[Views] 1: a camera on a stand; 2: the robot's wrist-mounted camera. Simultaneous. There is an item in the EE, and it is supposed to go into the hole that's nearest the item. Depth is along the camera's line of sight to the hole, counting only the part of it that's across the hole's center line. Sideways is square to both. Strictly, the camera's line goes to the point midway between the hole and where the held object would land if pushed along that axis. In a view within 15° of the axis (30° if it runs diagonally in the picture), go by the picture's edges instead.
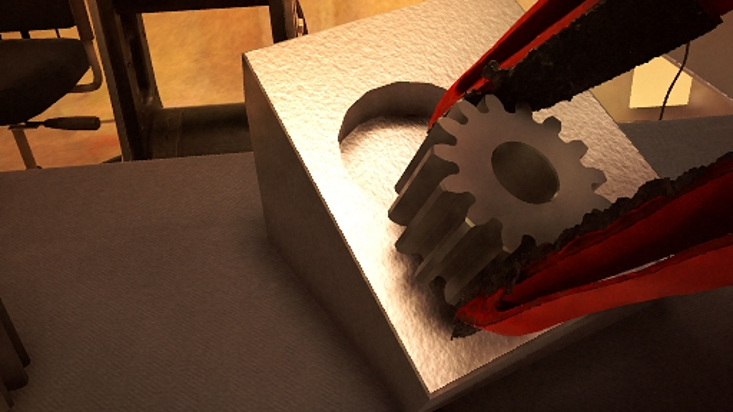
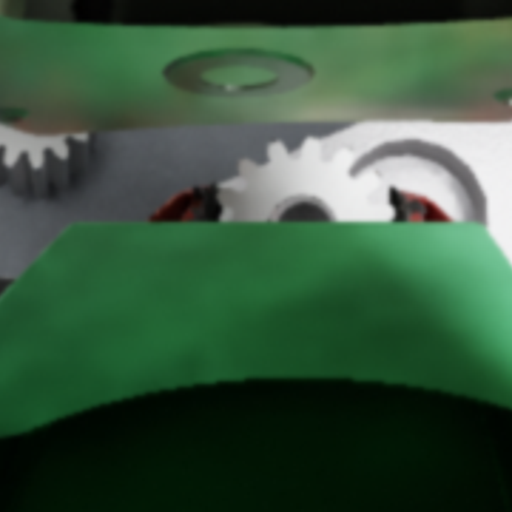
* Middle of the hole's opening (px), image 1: (420, 145)
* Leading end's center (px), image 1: (470, 232)
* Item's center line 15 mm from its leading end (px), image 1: (501, 198)
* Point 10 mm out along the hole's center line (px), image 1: (429, 123)
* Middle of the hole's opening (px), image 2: (413, 212)
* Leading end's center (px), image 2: (304, 230)
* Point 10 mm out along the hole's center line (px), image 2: (418, 203)
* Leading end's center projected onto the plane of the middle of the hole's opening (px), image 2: (307, 236)
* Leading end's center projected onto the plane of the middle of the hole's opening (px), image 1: (460, 247)

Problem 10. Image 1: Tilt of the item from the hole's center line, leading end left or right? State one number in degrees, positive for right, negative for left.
-8.4

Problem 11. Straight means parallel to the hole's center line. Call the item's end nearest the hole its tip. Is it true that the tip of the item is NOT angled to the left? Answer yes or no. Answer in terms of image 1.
no

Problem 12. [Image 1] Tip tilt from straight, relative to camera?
8.5° toward the camera.

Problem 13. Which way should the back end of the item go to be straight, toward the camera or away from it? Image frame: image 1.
Toward the camera, by 8.5°.

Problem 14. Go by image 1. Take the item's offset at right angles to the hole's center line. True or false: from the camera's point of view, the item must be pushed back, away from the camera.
True

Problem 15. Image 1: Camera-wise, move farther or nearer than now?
Farther

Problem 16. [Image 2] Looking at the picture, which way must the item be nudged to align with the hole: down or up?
Up

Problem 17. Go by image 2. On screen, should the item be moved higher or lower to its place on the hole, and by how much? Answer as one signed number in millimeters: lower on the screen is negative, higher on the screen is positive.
+6.5 mm
